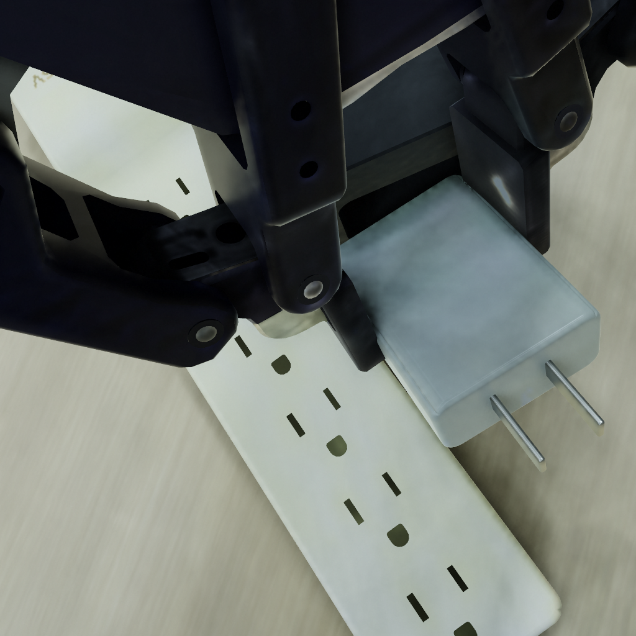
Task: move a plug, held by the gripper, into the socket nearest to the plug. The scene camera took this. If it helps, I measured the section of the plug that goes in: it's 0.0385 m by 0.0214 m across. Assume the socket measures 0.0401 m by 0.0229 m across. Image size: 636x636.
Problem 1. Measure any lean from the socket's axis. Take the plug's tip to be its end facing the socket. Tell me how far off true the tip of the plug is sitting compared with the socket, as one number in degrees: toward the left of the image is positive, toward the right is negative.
12°
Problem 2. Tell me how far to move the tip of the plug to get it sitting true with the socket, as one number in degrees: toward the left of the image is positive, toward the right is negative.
-12°
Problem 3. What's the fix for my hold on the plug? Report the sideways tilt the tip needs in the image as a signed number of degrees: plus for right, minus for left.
12°
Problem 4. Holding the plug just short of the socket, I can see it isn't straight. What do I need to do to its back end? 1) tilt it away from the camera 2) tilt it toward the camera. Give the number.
1
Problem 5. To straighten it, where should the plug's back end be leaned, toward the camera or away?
It should be leaned away from the camera.
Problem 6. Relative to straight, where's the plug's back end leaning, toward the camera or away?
It's leaning toward the camera.
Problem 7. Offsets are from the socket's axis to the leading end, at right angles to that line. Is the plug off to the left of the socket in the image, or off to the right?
It's off to the left.
